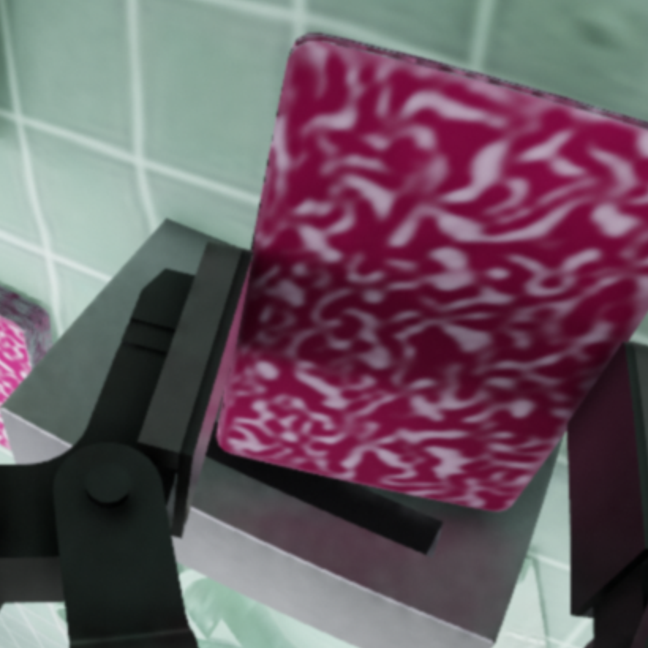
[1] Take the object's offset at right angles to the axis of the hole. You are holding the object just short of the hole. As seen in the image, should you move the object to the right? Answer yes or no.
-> No
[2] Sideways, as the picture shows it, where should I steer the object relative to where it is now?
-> Further left
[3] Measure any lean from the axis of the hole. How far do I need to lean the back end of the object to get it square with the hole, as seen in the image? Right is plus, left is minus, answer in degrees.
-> -4°
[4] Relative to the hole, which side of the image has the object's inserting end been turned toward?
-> Left
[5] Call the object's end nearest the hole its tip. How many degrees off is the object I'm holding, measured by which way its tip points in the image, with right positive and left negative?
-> -4°
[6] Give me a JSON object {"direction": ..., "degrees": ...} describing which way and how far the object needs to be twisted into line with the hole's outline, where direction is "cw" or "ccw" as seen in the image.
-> {"direction": "cw", "degrees": 15}
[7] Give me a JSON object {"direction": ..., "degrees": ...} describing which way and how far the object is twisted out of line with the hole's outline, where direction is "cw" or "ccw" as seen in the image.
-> {"direction": "ccw", "degrees": 15}
